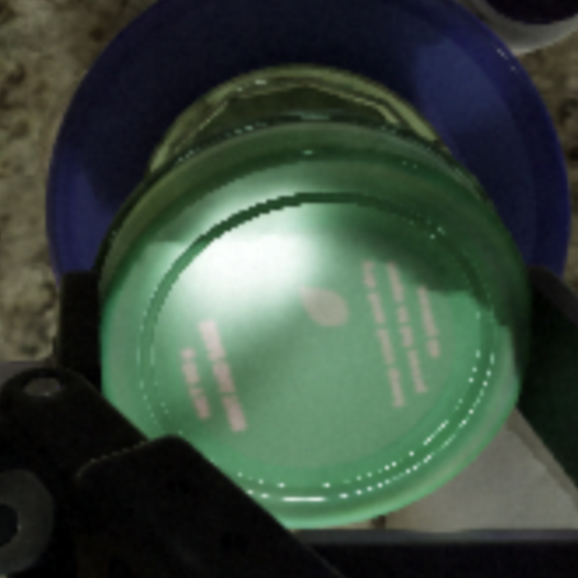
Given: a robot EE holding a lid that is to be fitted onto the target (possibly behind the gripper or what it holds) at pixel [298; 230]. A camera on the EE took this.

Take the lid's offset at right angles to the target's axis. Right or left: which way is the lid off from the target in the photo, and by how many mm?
Left, 1.5 mm

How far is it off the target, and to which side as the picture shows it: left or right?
1.5 mm to the left

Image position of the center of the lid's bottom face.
(298, 309)

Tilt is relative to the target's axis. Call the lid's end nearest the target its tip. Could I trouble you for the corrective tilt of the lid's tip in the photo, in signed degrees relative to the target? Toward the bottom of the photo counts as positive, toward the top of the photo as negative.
+19°

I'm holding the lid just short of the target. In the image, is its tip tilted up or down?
Up

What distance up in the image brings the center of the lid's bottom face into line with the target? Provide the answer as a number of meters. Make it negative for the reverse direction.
0.0106

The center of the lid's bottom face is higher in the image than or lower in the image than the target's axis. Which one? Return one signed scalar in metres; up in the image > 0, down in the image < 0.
-0.0106

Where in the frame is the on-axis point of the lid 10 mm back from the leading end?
(310, 340)

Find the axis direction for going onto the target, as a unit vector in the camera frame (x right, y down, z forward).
[0.15, 0.00, 0.99]

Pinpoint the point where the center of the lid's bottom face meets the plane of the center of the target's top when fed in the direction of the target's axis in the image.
(291, 281)
